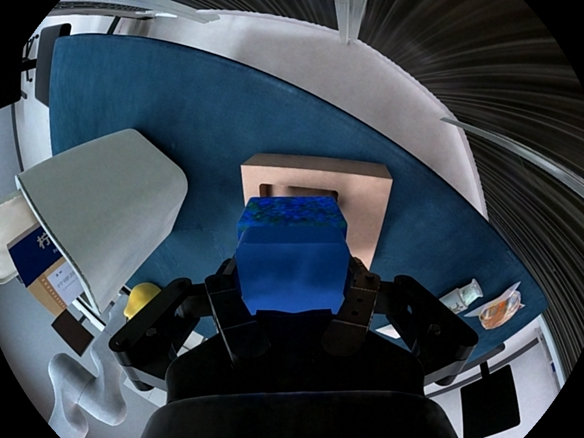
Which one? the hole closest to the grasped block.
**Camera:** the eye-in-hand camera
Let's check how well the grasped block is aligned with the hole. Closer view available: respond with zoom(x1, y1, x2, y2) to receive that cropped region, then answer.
zoom(220, 150, 380, 310)
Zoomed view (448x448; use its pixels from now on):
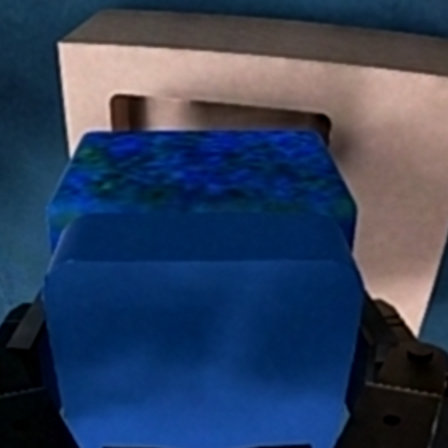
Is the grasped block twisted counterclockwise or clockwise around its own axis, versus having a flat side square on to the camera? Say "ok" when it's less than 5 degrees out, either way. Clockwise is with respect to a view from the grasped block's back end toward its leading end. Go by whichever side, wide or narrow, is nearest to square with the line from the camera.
ok
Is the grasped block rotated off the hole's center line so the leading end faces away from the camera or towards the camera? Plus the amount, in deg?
Away, 11 degrees
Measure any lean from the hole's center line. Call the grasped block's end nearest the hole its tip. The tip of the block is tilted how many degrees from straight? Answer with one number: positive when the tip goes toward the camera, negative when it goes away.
-11°
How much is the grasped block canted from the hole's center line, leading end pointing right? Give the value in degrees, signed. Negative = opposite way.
-10
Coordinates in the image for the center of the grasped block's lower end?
(201, 237)
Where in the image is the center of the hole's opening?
(215, 198)
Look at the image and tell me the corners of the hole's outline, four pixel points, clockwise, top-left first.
(108, 92), (333, 114), (309, 291), (123, 264)
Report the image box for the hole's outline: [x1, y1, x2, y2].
[108, 92, 333, 291]
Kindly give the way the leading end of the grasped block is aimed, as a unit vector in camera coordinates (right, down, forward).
[-0.01, -0.43, 0.90]
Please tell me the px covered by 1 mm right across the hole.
3.2
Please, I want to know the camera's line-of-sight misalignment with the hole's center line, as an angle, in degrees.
35 degrees
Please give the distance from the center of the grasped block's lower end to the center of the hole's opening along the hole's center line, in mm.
20.0 mm
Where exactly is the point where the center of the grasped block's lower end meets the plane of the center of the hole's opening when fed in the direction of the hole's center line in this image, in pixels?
(215, 199)
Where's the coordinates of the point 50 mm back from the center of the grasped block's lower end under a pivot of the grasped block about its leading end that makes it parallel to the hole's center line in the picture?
(151, 367)
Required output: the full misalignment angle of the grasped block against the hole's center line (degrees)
15 degrees
